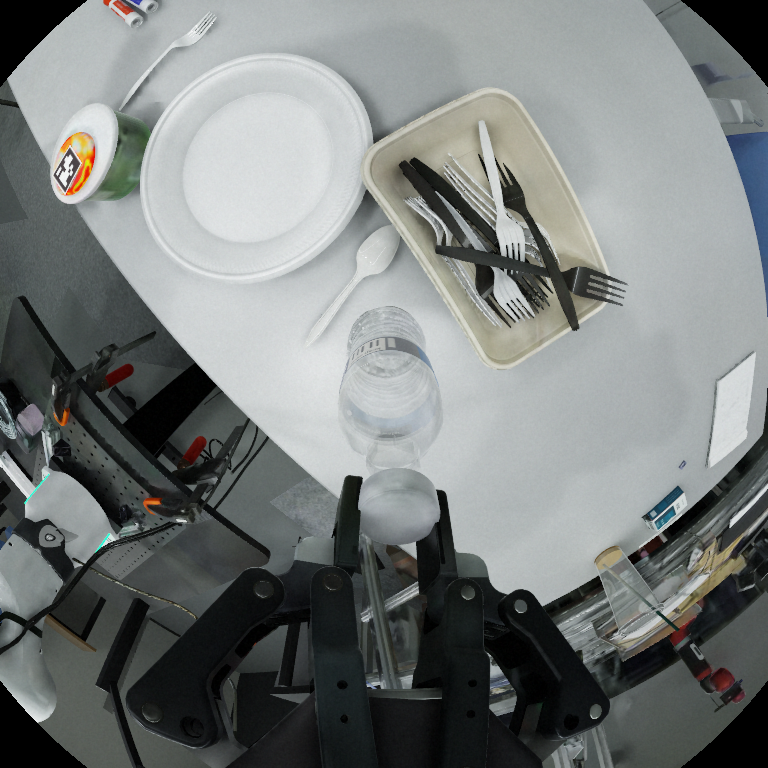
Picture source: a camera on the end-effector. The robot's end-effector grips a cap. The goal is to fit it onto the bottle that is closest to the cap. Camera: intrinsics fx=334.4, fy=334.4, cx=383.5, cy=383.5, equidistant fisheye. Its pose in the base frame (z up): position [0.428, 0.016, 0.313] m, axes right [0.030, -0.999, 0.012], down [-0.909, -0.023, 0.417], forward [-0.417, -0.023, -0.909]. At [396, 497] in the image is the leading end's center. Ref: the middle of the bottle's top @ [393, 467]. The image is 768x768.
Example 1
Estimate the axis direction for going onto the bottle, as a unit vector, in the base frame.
[0.00, 0.00, -1.00]
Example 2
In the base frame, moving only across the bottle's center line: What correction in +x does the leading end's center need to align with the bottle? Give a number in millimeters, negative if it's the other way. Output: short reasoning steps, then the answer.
Move right ≈ -0.5 mm, along [0.09, -1.00, 0.00]
Move away from the camera ≈ 6.2 mm, along [-1.00, -0.09, 0.00]
x: -0.5 × 0.09 + 6.2 × -1.0 = -6.2 mm
Final answer: -6.2
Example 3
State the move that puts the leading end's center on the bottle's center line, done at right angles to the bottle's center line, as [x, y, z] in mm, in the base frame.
[-6.2, -0.1, 0.0]
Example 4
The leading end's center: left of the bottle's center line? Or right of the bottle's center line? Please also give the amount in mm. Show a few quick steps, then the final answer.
Leading end at [396, 497], bottle at [393, 467]
Gap along the axis ≈ 25.7 mm
Pushed straight on, it lands at [394, 456]
Its miss has a component of 1.1 px right
Scale that way ≈ 2.27 px/mm
Offset = 1.1 / 2.27 = 0.5 mm
Final answer: right, 0.5 mm
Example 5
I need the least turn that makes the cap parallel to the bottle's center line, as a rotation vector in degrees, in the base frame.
[0, -1, 0]
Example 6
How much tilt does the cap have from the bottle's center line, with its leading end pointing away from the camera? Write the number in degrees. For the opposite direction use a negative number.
1
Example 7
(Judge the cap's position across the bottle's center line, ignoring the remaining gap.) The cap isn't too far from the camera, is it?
No, it isn't.
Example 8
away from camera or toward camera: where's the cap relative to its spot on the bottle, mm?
toward camera, 6.2 mm
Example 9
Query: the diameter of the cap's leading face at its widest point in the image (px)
79 px
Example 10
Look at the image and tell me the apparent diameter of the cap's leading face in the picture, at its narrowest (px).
57 px
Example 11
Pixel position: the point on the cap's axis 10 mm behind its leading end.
[398, 516]
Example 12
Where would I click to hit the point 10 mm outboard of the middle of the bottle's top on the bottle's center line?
[394, 482]
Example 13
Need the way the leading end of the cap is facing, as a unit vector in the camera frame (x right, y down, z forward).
[-0.01, -0.40, 0.91]
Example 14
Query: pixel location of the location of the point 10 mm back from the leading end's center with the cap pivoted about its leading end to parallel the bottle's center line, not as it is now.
[398, 516]
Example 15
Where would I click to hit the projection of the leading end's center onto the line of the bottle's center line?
[396, 508]
